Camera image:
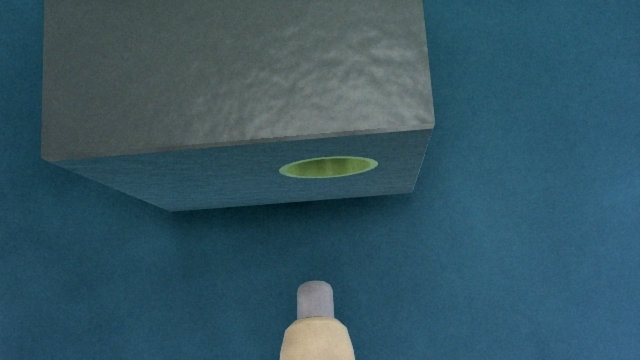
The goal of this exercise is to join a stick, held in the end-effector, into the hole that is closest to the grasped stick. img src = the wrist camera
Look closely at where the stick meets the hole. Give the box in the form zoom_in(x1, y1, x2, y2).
zoom_in(170, 70, 460, 360)
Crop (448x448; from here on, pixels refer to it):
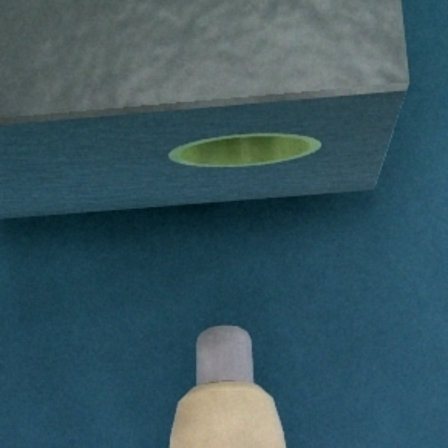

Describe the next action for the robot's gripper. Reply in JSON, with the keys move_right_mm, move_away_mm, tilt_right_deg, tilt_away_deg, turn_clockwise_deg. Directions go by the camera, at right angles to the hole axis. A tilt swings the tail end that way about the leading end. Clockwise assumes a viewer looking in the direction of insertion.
{"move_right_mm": 3.8, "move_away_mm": 0.2, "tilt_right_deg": 1, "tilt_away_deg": 16, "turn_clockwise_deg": 0}

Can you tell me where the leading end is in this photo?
(223, 329)

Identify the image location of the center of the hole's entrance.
(244, 151)

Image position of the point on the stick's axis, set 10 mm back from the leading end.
(226, 418)

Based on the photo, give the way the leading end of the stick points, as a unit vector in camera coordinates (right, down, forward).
[-0.03, -0.89, 0.46]

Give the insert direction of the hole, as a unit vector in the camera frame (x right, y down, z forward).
[-0.06, -0.98, 0.19]

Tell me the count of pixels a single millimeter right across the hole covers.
8.5

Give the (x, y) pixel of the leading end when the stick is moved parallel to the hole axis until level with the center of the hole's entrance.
(212, 153)
